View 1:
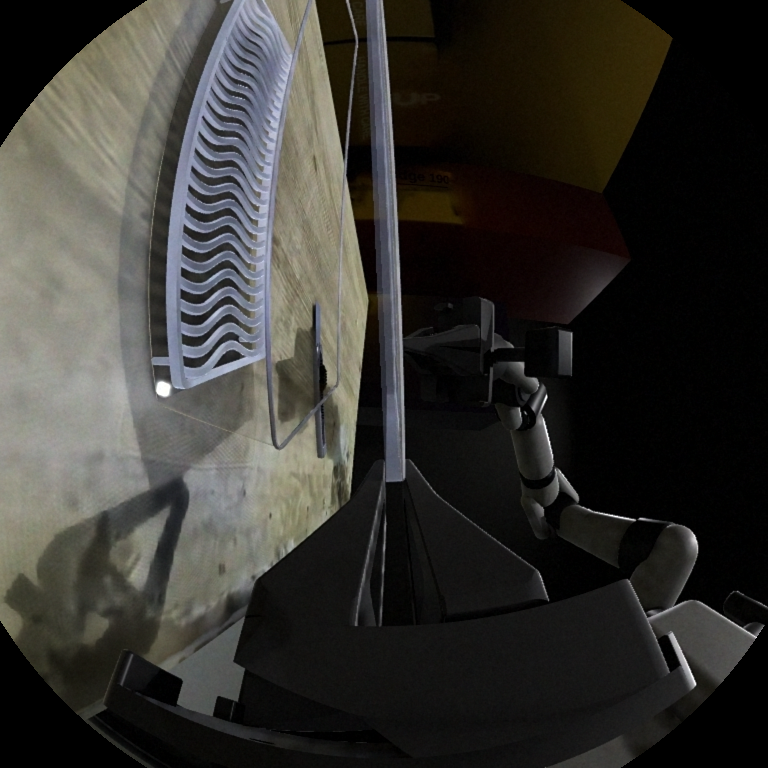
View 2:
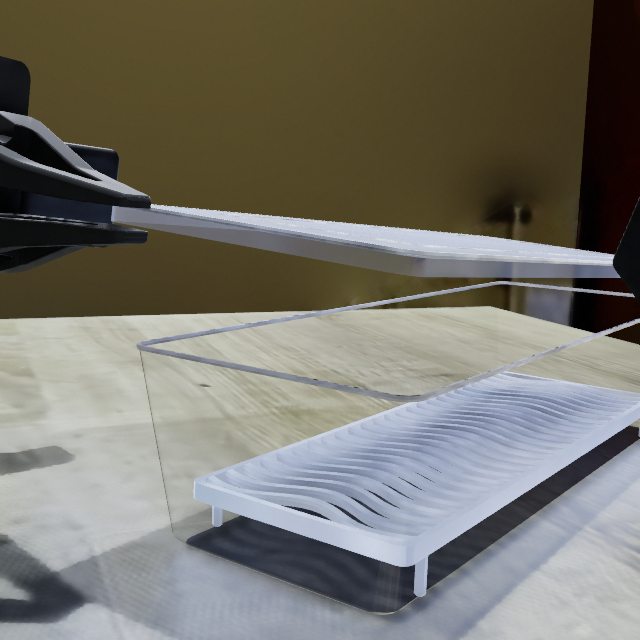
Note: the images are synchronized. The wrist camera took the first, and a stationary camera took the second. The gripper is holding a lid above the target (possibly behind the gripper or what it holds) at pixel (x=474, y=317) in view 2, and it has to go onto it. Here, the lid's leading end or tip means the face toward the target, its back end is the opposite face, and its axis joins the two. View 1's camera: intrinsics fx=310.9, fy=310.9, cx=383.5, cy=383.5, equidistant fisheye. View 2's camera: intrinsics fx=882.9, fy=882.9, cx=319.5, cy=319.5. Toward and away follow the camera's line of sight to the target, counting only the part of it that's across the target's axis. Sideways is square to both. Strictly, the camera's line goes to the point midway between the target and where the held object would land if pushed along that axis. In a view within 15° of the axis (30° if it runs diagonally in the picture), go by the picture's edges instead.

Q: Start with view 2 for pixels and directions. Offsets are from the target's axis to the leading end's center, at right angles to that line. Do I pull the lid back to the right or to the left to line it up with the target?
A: right
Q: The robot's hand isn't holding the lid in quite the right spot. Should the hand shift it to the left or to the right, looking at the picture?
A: It should shift it to the right.
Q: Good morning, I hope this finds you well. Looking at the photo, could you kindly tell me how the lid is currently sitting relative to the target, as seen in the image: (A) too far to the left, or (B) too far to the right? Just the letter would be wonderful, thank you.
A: A
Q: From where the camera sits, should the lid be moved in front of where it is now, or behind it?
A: in front
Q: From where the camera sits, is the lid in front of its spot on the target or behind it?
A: behind
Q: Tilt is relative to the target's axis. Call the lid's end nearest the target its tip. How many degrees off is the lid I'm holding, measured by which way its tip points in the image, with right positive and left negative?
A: -5.4°
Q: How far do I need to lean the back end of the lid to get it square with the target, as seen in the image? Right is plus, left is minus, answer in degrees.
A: -5.4°
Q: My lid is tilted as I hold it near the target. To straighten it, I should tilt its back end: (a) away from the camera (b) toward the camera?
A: b
